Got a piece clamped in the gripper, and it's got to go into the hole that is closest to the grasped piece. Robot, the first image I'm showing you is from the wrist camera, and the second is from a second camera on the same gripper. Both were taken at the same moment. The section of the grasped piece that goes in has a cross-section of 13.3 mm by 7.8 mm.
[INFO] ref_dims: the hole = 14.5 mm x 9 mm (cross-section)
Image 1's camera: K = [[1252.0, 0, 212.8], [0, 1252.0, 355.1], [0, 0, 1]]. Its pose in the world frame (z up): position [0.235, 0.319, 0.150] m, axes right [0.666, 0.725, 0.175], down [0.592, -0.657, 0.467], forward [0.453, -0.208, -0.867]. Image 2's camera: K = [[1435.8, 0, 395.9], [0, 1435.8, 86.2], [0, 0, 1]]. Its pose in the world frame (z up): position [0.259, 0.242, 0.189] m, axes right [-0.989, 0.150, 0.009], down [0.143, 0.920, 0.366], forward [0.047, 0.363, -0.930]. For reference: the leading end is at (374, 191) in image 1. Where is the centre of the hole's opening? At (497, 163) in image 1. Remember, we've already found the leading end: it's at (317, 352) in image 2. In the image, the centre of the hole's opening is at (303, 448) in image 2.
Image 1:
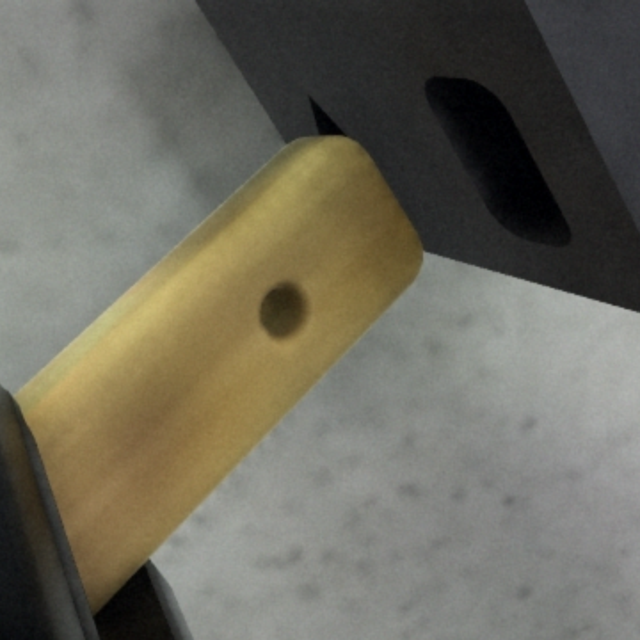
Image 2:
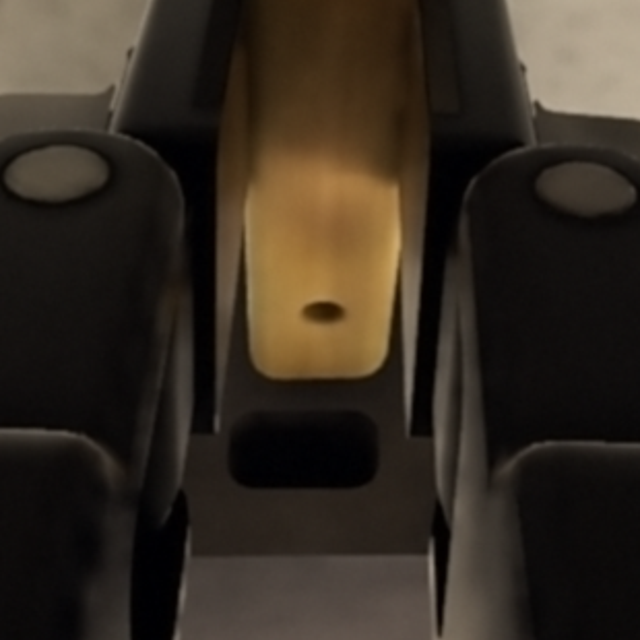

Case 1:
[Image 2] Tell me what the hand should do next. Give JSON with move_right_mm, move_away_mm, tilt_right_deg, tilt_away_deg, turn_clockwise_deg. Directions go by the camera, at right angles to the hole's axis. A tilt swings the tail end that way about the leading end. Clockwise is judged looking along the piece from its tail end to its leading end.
{"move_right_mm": -1.3, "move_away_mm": -7.0, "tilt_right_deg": -1, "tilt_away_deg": 7, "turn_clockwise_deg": 2}
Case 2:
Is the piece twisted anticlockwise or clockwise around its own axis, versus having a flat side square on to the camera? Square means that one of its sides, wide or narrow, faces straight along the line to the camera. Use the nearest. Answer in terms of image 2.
Anticlockwise
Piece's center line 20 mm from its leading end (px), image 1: (184, 376)
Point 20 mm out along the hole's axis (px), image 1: (287, 353)
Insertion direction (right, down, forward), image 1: [0.73, -0.65, 0.18]
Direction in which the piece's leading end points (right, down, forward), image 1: [0.68, -0.67, 0.30]
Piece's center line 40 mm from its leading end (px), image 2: (330, 78)
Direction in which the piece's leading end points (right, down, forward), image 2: [-0.06, 0.66, 0.75]
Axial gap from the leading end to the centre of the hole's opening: 6 mm
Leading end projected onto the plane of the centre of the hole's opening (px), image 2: (317, 389)
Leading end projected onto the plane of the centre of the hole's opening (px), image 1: (430, 140)
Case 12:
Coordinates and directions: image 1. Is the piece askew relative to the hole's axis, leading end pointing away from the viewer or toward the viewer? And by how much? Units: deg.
Away, 7°
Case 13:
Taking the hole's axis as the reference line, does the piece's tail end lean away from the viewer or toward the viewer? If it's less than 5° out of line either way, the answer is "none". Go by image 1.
Toward
